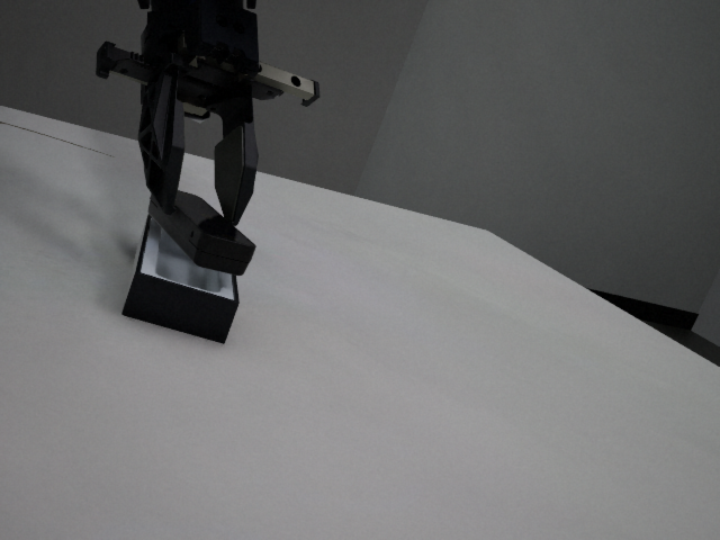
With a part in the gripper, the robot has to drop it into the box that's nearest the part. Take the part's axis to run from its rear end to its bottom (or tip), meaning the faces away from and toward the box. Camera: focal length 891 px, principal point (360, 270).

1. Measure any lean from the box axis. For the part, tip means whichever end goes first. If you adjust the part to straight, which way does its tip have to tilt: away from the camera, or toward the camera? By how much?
Away from the camera, 3 degrees
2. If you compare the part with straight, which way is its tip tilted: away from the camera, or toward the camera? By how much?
Toward the camera, 3 degrees
